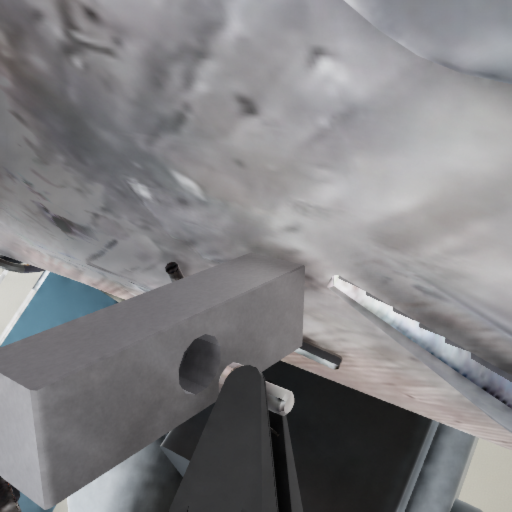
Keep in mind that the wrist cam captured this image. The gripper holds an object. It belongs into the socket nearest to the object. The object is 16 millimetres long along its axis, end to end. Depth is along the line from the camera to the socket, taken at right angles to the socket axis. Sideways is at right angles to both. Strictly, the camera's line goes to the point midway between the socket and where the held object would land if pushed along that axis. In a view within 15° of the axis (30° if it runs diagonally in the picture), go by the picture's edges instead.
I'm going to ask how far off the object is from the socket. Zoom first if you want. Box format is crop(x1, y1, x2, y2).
crop(110, 300, 290, 480)
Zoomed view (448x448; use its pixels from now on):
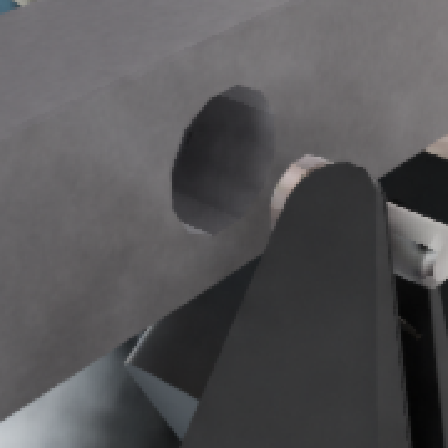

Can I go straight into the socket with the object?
Yes. It's lined up and straight, so push it straight in.

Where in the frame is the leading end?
(286, 193)

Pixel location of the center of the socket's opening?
(225, 160)

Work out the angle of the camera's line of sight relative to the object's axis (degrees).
56.5

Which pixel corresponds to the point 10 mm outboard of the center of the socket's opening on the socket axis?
(317, 198)

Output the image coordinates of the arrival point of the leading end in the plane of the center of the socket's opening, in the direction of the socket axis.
(233, 171)
